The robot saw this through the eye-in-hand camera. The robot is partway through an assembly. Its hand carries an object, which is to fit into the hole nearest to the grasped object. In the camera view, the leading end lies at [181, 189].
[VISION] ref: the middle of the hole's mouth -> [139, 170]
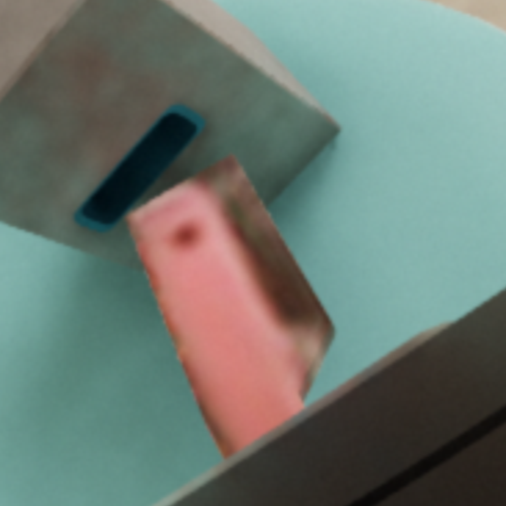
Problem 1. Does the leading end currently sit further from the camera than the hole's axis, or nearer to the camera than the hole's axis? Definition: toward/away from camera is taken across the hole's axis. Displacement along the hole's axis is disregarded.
further
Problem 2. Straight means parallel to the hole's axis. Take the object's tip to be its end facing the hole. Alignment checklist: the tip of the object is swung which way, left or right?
right
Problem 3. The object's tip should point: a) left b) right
a
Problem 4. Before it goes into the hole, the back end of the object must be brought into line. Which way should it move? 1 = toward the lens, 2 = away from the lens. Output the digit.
2
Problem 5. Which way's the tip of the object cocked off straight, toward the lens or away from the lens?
Away
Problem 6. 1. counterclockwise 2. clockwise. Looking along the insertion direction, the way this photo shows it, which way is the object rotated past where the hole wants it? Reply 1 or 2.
2
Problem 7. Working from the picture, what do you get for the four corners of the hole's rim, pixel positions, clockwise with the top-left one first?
[170, 109], [201, 127], [110, 227], [76, 213]
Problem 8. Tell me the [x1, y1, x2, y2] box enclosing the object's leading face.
[122, 153, 239, 224]
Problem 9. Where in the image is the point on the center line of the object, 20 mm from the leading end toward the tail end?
[236, 296]
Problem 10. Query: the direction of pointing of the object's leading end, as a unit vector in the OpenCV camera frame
[-0.43, -0.74, 0.52]
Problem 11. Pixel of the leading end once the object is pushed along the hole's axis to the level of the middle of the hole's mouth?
[171, 176]
